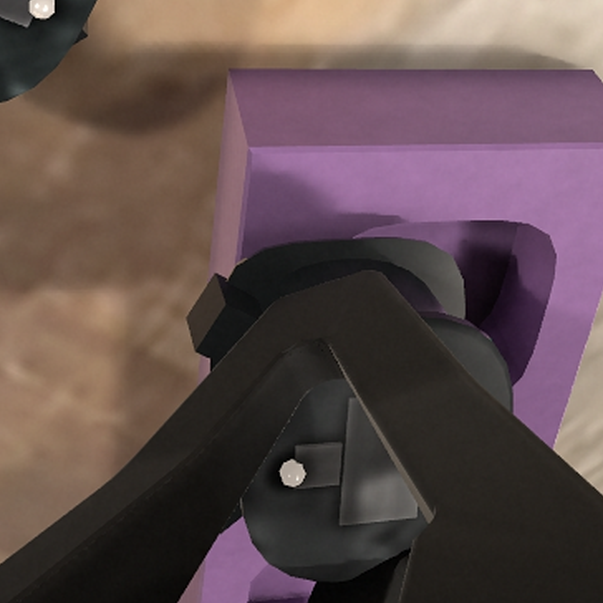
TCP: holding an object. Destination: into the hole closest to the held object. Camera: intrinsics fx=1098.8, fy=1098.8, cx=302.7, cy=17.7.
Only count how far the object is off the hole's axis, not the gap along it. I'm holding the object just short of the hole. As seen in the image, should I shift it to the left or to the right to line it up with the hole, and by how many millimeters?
To the right, 14.0 mm
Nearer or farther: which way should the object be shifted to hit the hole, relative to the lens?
Farther
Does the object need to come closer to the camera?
No.
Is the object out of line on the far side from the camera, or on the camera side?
On the camera side, 7.6 mm.
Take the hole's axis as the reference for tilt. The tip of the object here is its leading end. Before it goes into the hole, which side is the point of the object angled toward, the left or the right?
It's angled toward the left.
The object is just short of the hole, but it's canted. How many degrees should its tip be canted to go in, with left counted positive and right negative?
-7°
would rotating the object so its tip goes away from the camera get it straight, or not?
no
